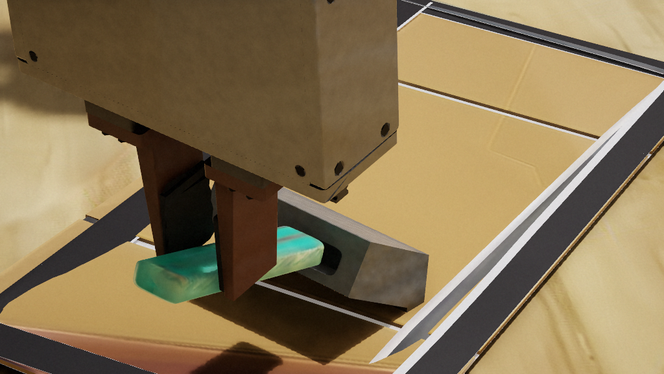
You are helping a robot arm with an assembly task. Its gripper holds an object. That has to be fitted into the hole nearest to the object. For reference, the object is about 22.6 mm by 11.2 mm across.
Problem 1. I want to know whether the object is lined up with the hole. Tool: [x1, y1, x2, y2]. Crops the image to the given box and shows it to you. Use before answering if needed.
[170, 140, 390, 360]
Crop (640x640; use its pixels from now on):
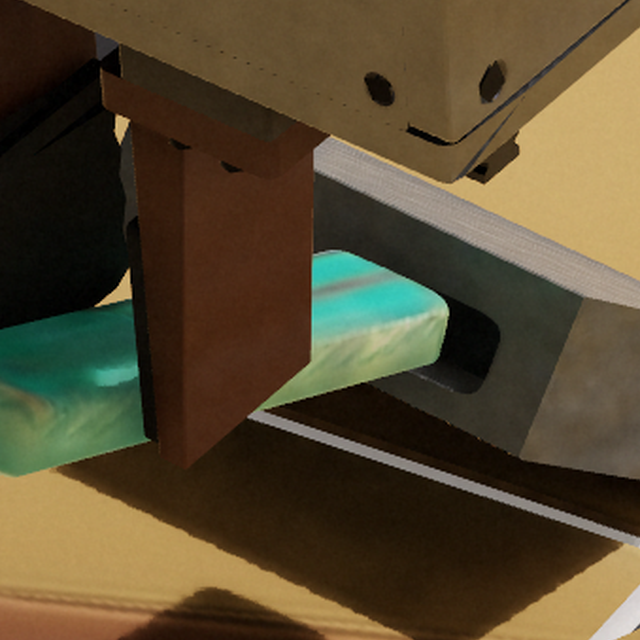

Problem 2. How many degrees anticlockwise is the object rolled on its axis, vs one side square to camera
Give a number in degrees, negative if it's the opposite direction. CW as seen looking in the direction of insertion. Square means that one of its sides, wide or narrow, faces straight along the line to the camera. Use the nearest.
-33.7

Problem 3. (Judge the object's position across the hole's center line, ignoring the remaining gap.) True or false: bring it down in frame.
True

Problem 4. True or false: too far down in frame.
False

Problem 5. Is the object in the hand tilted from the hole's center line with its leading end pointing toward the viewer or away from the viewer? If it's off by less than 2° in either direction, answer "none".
Toward

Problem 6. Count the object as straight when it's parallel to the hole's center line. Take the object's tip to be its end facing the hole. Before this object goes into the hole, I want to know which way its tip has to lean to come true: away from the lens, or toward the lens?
Away from the lens

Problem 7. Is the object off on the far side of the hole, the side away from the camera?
Yes

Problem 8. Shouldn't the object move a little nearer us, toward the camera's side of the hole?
Yes

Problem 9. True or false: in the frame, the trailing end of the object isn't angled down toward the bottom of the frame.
False

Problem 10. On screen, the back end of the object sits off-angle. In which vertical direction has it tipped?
Down
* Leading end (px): (386, 305)
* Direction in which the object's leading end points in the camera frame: [0.55, -0.12, 0.82]
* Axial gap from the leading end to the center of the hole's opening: 9.2 mm
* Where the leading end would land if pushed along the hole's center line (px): (418, 311)
